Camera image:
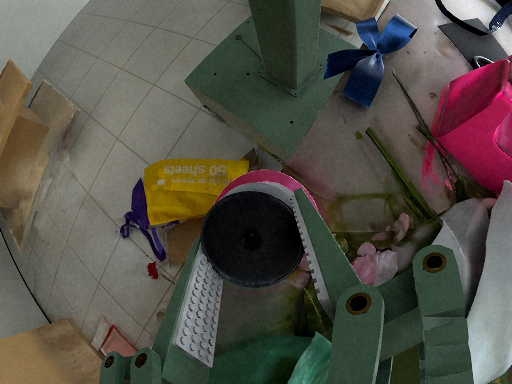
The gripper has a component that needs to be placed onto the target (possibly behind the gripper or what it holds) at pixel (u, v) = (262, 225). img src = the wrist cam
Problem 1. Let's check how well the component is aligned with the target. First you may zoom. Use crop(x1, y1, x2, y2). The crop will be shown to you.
crop(170, 150, 390, 370)
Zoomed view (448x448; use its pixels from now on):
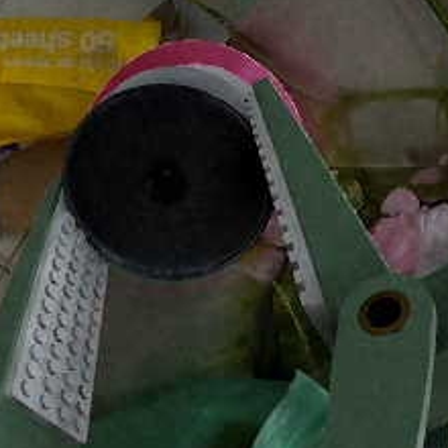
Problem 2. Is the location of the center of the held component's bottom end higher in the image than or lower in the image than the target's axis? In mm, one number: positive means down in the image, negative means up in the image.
0.2
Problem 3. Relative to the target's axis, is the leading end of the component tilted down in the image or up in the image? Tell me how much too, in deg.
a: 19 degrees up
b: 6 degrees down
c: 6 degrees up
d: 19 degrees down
a
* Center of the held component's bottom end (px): (176,156)
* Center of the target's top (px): (188,154)
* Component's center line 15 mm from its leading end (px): (169,177)
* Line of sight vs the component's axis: 21 degrees
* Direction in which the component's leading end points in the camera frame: [0.11, -0.20, 0.97]
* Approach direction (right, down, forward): [0.16, 0.12, 0.98]
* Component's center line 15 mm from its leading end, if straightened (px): (167,158)
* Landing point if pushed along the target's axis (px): (190,155)
